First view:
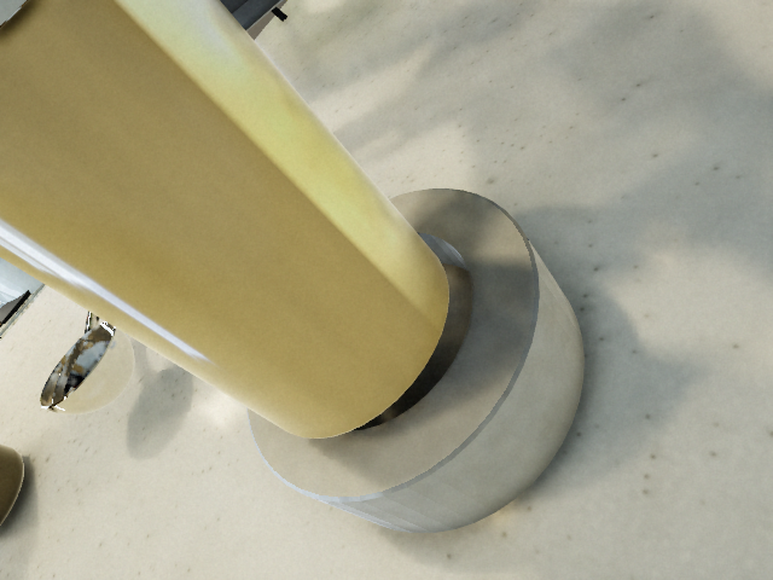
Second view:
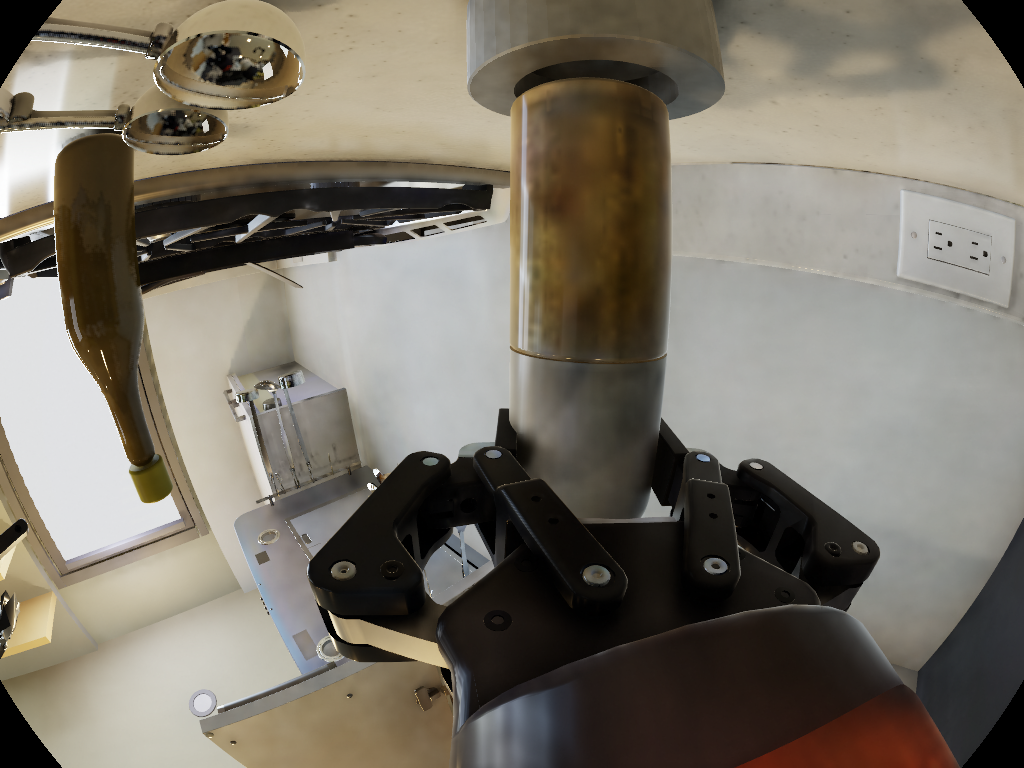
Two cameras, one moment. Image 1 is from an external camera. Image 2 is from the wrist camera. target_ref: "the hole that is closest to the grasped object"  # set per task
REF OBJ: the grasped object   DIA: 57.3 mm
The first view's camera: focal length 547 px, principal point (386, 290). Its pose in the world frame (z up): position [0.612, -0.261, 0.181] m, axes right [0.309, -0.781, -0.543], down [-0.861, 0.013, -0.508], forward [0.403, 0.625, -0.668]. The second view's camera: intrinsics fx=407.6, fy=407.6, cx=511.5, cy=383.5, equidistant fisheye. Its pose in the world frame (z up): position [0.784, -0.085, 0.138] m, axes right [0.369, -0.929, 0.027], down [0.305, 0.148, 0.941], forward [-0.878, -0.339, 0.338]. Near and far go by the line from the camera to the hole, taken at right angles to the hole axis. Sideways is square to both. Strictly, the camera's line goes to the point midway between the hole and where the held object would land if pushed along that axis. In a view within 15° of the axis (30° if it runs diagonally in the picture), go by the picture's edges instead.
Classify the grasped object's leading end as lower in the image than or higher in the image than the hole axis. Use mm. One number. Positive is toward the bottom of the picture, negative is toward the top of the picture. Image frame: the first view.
+5.1

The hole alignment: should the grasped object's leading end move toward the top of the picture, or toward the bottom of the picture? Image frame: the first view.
Up

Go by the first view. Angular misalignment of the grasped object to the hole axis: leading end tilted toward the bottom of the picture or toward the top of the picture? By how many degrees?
Down, 2°

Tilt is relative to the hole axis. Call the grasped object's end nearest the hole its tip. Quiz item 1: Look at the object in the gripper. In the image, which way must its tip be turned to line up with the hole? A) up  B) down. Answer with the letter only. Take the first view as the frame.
A

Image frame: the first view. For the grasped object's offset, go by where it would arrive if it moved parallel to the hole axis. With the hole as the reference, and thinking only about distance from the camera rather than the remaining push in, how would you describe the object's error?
Closer to the camera than the target

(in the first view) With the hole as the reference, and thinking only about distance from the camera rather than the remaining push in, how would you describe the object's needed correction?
Further from the camera

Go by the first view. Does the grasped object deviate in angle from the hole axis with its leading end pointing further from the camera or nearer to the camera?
Nearer

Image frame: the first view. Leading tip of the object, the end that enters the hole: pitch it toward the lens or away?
Away
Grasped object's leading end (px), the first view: (353, 333)
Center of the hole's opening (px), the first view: (371, 323)
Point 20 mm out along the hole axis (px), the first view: (325, 284)
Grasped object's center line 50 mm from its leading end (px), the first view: (201, 203)
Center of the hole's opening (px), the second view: (596, 92)
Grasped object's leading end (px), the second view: (589, 110)
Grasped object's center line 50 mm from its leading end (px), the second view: (591, 239)
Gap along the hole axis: 5.6 mm
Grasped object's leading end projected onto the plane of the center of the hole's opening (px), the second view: (588, 97)
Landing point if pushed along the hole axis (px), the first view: (365, 343)
